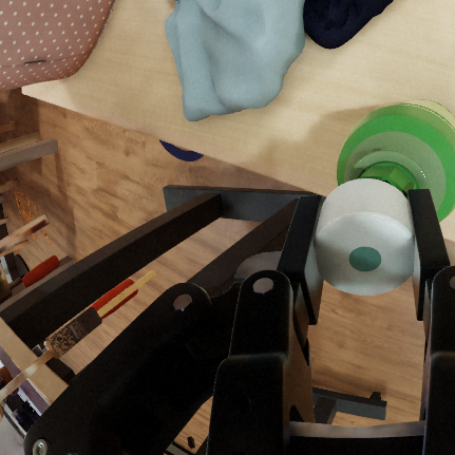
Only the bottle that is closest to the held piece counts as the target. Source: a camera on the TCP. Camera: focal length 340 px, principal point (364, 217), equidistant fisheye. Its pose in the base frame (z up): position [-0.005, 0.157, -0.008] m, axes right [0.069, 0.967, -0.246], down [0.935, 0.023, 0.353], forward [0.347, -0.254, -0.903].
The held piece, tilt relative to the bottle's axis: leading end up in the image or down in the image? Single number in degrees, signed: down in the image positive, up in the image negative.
-11
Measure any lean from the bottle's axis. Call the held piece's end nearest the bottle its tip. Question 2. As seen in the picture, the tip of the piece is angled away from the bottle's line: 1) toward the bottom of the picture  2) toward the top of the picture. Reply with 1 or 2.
2
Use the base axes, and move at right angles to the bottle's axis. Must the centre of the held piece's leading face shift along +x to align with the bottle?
No
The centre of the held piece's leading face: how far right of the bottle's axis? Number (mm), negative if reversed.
-2.4
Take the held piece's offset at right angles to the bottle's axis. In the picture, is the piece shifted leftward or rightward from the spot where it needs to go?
It's shifted leftward.
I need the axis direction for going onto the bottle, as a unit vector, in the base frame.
[0.00, 0.00, -1.00]
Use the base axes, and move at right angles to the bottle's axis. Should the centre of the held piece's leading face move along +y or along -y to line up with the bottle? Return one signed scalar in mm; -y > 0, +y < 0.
-2.5
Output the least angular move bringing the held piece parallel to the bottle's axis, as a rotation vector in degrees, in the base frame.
[12, -12, 0]
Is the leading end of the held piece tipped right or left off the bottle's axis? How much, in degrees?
Left, 13°
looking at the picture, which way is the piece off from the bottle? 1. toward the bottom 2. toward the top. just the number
1
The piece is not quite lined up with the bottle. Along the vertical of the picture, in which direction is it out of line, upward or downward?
Downward
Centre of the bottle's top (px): (376, 209)
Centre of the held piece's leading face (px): (366, 218)
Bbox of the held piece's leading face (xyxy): [320, 177, 412, 254]
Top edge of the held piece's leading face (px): (366, 177)
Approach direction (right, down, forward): [0.25, -0.35, 0.90]
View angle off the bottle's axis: 23°
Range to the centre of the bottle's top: 11.4 cm
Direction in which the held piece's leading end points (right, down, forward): [0.02, -0.54, 0.84]
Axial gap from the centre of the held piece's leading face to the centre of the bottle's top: 5.0 mm
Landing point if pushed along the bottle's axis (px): (370, 213)
